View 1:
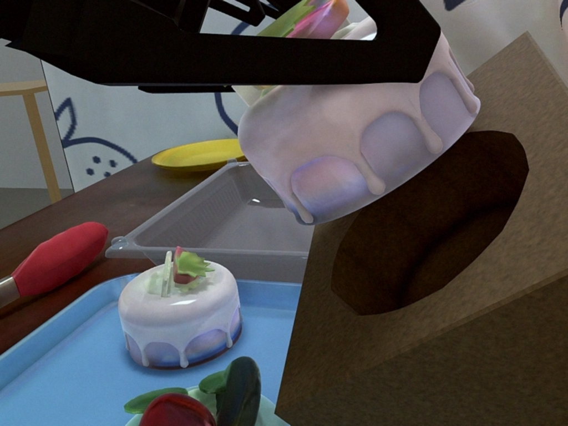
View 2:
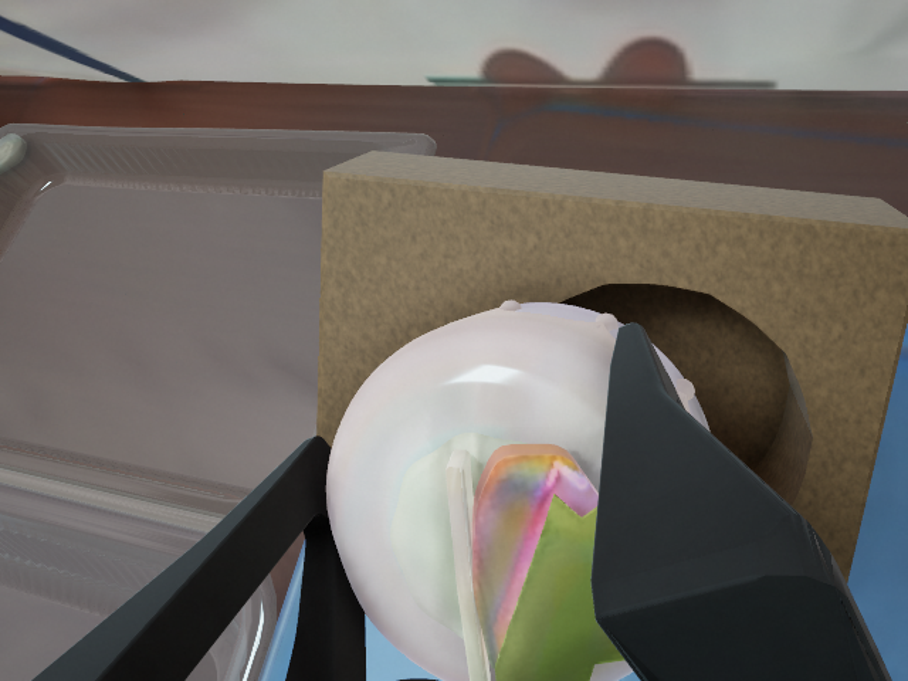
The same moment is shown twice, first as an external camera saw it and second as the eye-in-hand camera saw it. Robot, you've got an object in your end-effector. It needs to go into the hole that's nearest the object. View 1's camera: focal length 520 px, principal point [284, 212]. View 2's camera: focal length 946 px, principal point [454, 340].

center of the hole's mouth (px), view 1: [417, 217]
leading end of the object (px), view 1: [381, 159]
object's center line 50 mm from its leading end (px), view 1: [289, 22]
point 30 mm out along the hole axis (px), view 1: [348, 148]
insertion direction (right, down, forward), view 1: [0.71, 0.64, 0.30]
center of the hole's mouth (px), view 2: [638, 441]
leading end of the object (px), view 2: [544, 467]
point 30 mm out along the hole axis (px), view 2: [637, 508]
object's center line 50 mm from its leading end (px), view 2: [466, 560]
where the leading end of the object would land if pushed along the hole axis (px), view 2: [551, 439]
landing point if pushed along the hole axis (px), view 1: [409, 188]
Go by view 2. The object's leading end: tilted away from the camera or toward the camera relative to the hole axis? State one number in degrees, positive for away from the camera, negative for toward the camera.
7.3
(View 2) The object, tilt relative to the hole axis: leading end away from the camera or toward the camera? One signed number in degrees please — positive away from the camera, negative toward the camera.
7.3
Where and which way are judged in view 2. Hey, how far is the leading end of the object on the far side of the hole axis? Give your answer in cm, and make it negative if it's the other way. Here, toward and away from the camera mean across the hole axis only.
0.20
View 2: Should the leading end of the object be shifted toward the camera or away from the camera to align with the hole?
toward
